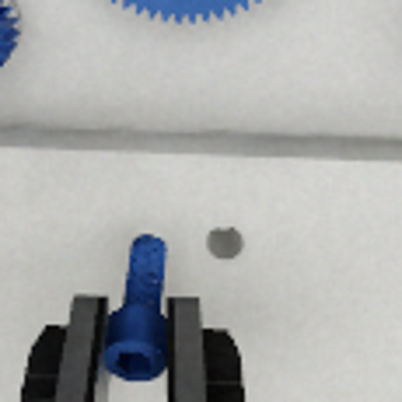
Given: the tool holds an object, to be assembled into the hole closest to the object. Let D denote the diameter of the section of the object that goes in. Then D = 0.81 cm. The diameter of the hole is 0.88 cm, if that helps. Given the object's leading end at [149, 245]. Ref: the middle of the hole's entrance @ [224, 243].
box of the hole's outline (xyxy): [206, 226, 243, 259]
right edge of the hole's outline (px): [243, 243]
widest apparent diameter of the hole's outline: 37 px
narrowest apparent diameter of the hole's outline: 33 px
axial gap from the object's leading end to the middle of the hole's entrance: 10.7 mm
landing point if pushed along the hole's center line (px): [152, 220]
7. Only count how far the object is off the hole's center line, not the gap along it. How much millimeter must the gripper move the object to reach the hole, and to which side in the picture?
17.6 mm to the right
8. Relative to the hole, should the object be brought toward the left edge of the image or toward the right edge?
It should be brought toward the right edge.
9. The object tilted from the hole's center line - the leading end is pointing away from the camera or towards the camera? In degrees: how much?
towards, 17°
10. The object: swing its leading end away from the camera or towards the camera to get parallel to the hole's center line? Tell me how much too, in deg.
away, 17°
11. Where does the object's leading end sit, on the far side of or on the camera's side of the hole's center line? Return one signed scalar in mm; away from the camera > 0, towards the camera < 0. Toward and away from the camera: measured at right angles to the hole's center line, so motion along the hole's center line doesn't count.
-5.1
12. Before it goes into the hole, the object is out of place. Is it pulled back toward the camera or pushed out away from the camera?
Pulled back
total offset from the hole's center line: 18.3 mm
